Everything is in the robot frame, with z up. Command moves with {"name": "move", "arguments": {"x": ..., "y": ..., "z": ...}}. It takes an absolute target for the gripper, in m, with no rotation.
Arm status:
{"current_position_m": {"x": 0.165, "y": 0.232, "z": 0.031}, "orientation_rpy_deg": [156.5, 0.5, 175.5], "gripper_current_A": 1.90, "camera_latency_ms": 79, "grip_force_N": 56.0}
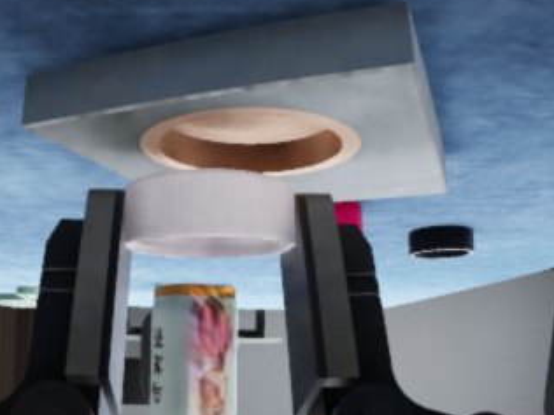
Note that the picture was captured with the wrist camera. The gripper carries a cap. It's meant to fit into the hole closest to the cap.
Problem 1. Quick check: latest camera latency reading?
79 ms
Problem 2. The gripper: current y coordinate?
0.232
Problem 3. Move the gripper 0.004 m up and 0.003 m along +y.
{"name": "move", "arguments": {"x": 0.165, "y": 0.235, "z": 0.035}}
